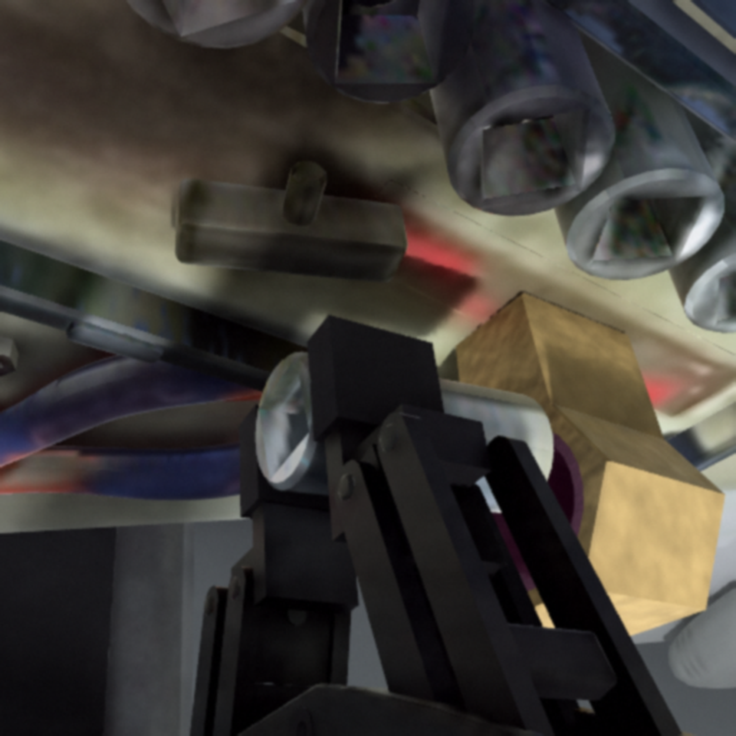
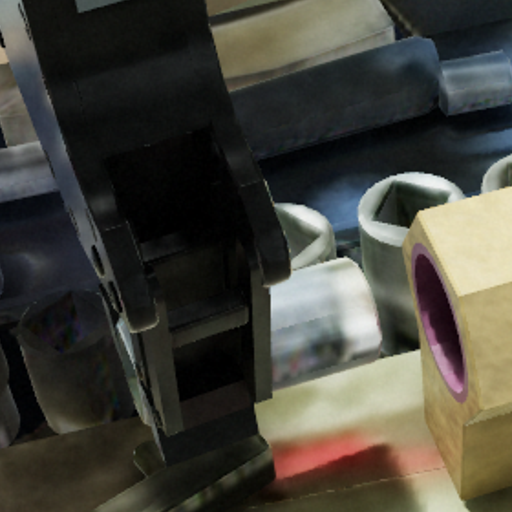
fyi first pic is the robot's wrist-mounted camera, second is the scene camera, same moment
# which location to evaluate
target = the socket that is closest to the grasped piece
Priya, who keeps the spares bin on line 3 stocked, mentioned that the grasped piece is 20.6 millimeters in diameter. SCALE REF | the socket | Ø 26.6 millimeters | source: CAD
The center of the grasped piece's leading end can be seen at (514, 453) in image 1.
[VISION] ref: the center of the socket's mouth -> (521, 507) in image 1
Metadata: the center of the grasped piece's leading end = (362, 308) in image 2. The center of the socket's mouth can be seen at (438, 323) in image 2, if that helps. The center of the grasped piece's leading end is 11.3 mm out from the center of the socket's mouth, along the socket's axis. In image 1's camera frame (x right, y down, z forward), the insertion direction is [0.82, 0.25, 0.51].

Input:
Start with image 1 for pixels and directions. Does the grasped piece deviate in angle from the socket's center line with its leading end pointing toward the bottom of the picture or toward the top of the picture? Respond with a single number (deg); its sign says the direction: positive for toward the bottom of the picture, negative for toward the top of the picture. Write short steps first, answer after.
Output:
Leading end at (514, 453)
30 mm back along its center line: (369, 432)
If it were straight, that would be at (373, 415)
The difference has a component of 17.8 px toward the bottom of the picture
At about 6.39 px/mm, that's 17.8 / 6.39 = 2.8 mm
Its rear end leans asin(2.8 / 30) = 5° that way, so its leading end points toward the top of the picture
Final answer: -5
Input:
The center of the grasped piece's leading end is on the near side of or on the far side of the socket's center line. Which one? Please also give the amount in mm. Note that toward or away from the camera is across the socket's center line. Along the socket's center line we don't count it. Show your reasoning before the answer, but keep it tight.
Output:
Image 1: leading end at (514, 453), socket at (521, 507)
Image 2: leading end at (362, 308), socket at (438, 323)
Let g be the gap along the axis, d the offset away from image 1's camera, and s the offset downward in image 1
s ≈ -9.1 mm
In image 1 it looks 2.9 mm out along the axis: 0.74 g + 0.68 d + 0.03 s = 2.9
In image 2 it looks -6.6 mm across the axis (down is positive): 0.99 d - 0.11 s = -6.6
Solving: g = 11.3 mm, d = -7.7 mm
Final answer: 7.7 mm to the near side
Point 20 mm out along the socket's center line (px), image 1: (437, 488)
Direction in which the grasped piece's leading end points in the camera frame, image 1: [0.85, 0.16, 0.51]
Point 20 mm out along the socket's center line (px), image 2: (335, 352)
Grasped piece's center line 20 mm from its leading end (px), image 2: (262, 336)
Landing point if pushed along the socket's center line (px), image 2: (418, 293)
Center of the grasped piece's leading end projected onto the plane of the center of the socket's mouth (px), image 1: (560, 466)
